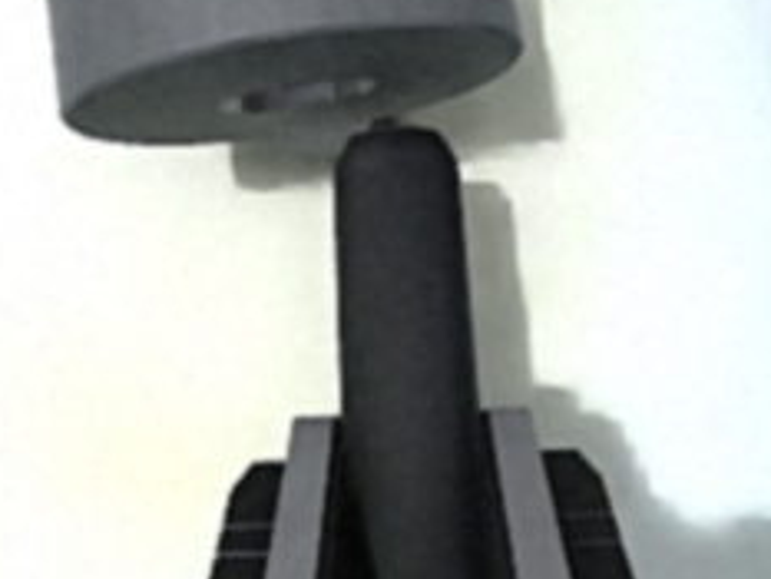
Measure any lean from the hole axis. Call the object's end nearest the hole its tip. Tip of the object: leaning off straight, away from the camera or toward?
Away

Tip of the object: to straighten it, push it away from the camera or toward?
Toward

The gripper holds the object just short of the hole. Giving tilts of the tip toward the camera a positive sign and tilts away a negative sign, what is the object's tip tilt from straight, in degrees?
-15°

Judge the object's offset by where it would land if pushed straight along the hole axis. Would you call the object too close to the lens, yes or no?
No

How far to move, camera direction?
5.7 mm toward the camera.

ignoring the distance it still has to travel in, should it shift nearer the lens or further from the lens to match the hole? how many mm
nearer the lens, 5.7 mm

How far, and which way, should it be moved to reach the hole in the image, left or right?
12.1 mm left

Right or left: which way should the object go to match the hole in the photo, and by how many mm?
Left, 12.1 mm

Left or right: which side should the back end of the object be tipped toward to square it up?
Right

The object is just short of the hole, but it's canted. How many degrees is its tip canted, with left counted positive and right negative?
-6°
